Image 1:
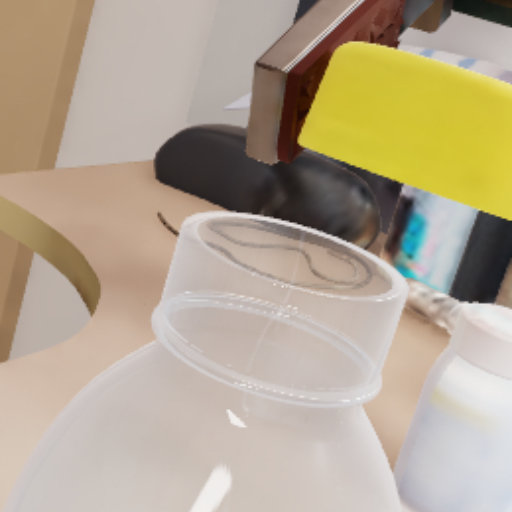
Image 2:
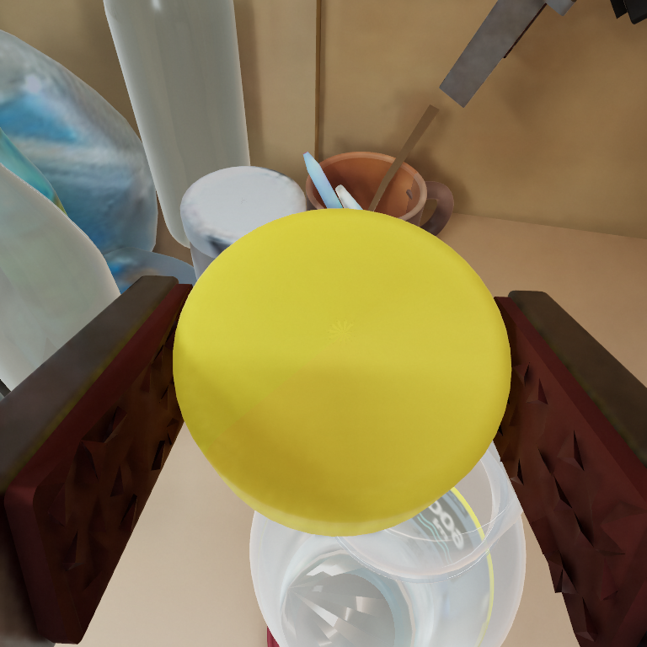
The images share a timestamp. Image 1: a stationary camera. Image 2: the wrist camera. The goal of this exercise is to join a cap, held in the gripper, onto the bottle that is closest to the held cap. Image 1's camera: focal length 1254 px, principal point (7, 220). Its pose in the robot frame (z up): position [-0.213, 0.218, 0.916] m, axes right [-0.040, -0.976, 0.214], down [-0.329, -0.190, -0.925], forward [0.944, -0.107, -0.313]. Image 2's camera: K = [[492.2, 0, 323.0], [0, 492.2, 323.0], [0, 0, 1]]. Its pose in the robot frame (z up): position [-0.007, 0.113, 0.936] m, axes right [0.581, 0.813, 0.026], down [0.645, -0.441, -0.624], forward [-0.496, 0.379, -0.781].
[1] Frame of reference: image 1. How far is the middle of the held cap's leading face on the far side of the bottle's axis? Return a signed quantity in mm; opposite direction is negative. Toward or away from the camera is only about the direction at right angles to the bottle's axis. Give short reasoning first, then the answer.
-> Image 1: bottom at (425, 188), bottle at (294, 254)
Image 2: bottom at (337, 385), bottle at (425, 439)
Let g be the gap along the axis, d the offset away from image 1's camera, and s the offset to the right in image 1
s ≈ 15.7 mm
In image 1 it looks 15.2 mm out along the axis: 0.96 g + 0.28 d - 0.01 s = 15.2
In image 2 it looks 1.6 mm out along the axis: 0.47 g - 0.66 d - 0.58 s = 1.6
Solving: g = 17.2 mm, d = -4.0 mm
So: -4.0
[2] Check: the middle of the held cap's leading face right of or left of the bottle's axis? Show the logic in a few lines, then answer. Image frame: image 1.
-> Bottom at (425, 188), bottle at (294, 254)
Gap along the axis ≈ 17.1 mm
Pushed straight on, it lands at (389, 291)
Its miss has a component of 102.6 px right
Scale that way ≈ 6.55 px/mm
Offset = 102.6 / 6.55 = 15.7 mm
So: right
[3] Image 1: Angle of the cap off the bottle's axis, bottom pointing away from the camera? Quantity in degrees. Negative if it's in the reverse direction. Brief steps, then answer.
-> If it were straight, the cap would be seen about 78° from end-on
It's seen about 89° from end-on
Its upper end leans 89 - 78 = 11° away from the camera, so its bottom points toward the camera
So: -11
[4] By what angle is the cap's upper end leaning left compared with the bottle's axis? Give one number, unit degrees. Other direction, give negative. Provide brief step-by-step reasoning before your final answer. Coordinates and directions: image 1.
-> Bottom at (425, 188)
10 mm back along its center line: (450, 125)
If it were straight, that would be at (446, 125)
The difference has a component of 3.9 px right
At about 7.04 px/mm, that's 3.9 / 7.04 = 0.6 mm
Its upper end leans asin(0.6 / 10) = 3° that way, so its bottom points left
So: -3
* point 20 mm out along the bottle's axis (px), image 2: (452, 376)
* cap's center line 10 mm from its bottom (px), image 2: (340, 358)
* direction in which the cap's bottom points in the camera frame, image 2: [-0.01, 0.46, 0.89]
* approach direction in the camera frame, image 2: [-0.03, 0.62, 0.78]
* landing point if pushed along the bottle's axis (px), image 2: (332, 437)
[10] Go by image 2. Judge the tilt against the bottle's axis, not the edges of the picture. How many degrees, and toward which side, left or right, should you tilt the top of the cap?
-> 3 degrees, left
